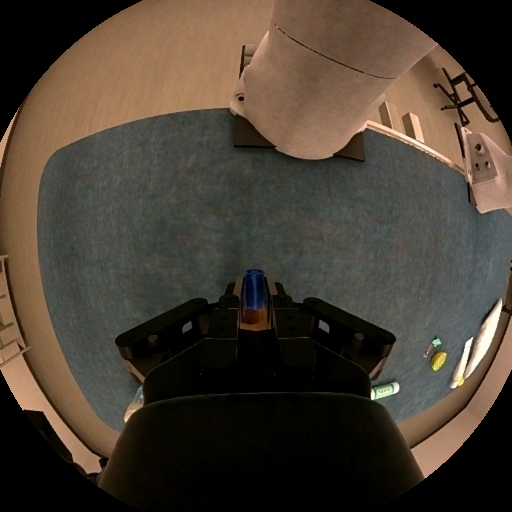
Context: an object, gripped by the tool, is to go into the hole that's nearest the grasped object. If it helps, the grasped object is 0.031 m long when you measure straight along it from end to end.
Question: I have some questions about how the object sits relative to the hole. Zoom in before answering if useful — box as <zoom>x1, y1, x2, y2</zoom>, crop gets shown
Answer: <zoom>200, 270, 300, 370</zoom>
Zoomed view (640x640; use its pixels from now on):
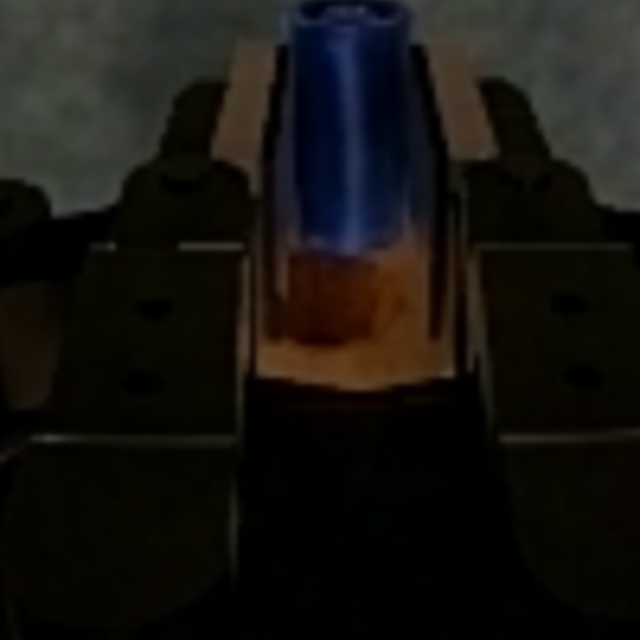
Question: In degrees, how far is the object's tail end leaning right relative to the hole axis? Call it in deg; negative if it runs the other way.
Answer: -4.1
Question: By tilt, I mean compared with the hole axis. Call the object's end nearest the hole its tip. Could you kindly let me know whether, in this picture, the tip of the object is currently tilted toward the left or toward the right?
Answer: The tip is tilted toward the right.
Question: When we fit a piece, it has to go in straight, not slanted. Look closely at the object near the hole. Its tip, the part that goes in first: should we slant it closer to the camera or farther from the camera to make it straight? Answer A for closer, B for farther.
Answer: B
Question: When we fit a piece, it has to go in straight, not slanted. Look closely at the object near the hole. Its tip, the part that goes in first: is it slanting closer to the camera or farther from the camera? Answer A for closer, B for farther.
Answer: A
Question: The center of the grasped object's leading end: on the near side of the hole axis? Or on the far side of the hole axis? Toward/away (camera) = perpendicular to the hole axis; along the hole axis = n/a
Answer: near side
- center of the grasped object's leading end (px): (350, 230)
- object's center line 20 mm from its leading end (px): (349, 91)
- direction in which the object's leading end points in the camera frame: [0.00, 0.98, 0.19]
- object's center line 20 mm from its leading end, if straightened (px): (359, 110)
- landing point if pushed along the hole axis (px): (343, 310)
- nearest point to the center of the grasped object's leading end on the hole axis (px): (326, 216)
